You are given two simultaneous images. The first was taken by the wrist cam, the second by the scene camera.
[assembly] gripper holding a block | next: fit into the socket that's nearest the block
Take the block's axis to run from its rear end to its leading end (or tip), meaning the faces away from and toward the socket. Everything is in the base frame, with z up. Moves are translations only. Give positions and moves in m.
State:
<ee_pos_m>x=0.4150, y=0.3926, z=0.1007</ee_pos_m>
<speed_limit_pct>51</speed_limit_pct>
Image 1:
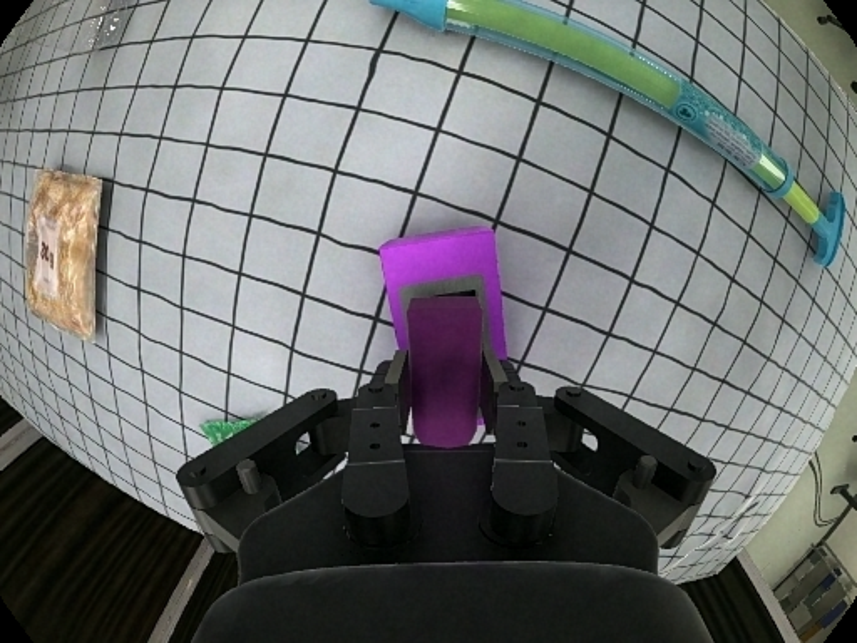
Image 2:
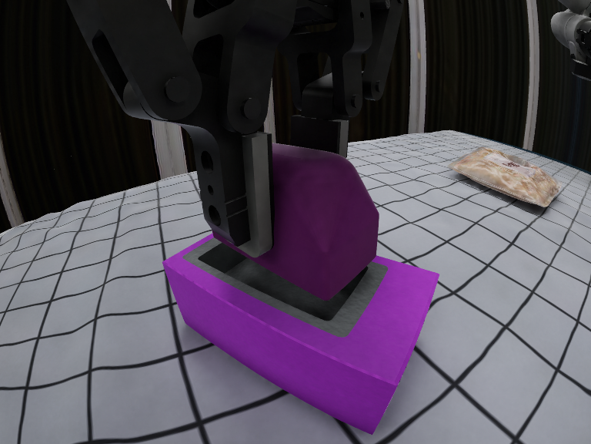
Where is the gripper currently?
x=0.4150, y=0.3926, z=0.1007
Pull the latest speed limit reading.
51%
